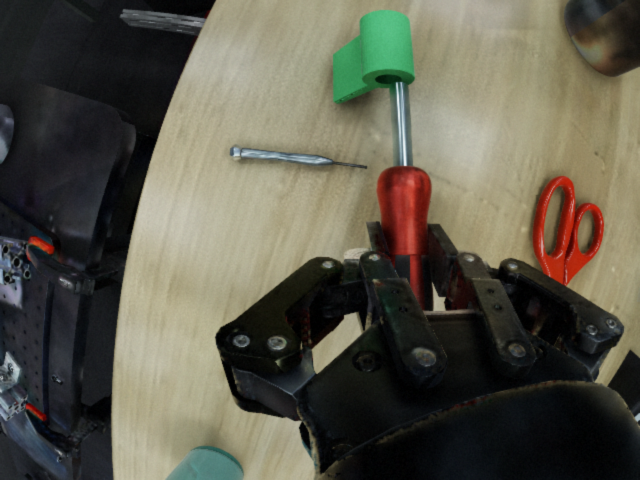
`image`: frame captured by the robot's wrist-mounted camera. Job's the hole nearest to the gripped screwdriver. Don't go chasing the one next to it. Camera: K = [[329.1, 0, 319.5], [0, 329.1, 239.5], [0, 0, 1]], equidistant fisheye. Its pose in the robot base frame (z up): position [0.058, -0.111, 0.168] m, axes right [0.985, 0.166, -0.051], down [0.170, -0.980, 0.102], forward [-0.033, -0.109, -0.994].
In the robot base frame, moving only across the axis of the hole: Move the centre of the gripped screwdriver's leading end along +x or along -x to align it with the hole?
-x

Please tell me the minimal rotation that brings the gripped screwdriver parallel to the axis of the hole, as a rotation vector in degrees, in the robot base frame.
[7, 1, 0]

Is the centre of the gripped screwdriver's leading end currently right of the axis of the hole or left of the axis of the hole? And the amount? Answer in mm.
Right, 5.5 mm

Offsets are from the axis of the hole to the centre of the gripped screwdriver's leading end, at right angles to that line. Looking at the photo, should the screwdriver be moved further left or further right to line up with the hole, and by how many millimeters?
Further left, 5.5 mm

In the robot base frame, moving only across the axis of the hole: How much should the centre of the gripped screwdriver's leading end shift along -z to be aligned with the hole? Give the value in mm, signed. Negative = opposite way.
-5.2

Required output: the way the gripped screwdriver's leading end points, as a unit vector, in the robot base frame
[-0.17, 0.98, -0.12]

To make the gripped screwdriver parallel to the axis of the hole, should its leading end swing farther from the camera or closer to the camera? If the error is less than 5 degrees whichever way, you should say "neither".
Closer

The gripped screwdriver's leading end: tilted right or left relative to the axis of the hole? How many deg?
Left, 1 degree

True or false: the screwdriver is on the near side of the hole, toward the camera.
False

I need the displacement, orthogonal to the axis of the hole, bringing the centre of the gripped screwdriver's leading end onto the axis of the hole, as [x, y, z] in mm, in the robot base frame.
[-6.4, -1.1, 5.2]

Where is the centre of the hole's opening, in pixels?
(388, 79)

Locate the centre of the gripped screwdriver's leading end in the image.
(398, 85)

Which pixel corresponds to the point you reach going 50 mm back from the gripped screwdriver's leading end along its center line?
(403, 172)

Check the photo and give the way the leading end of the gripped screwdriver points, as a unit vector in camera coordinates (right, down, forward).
[0.00, -1.00, 0.02]

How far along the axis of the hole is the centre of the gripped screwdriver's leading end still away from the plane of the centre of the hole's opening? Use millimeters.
1.6 mm

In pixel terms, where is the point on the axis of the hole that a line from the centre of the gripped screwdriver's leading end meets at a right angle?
(388, 82)

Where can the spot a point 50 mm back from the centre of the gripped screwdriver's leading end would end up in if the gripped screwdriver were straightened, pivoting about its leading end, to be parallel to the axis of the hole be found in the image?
(401, 173)

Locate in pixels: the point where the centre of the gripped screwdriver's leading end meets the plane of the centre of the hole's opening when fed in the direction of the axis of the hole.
(398, 83)
